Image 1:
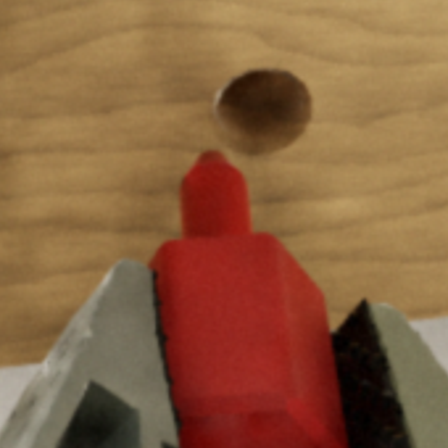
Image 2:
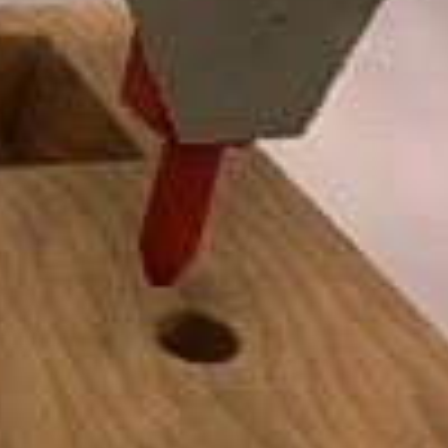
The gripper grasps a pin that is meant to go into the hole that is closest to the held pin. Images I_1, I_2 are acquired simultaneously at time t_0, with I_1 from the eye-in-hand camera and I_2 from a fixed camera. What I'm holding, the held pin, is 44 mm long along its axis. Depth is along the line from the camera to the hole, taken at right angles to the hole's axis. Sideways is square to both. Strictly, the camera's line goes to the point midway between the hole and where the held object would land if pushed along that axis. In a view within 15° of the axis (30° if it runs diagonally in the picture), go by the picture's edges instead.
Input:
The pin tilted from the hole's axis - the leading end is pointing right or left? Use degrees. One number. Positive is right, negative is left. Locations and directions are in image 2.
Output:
+3

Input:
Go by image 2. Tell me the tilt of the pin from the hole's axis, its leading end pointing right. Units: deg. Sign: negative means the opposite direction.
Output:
+3

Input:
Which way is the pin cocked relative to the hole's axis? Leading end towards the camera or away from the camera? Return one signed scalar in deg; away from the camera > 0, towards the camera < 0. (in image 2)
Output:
-4

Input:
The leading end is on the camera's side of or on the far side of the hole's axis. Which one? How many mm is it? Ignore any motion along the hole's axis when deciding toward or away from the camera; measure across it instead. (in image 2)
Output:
Far side, 3.2 mm

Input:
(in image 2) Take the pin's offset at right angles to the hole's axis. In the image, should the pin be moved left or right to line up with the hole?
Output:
Right

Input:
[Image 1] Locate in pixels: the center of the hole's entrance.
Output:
(260, 112)

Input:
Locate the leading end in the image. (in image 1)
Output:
(211, 161)

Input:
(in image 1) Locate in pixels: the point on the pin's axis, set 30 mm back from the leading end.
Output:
(227, 362)

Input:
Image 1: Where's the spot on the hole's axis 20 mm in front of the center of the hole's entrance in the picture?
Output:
(296, 229)

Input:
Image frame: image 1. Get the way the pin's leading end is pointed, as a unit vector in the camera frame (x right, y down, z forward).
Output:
[-0.04, -0.47, 0.88]

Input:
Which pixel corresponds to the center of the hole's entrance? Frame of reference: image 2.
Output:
(193, 336)

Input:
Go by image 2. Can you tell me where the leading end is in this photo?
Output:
(158, 283)

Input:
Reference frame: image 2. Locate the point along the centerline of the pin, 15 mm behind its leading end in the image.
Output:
(187, 172)

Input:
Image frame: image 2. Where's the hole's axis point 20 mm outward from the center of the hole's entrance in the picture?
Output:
(244, 195)

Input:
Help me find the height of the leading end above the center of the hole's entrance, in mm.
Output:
3.9 mm

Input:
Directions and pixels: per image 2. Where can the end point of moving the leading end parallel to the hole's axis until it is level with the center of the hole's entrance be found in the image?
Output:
(150, 308)

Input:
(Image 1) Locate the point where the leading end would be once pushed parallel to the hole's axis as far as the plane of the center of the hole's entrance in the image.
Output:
(206, 140)
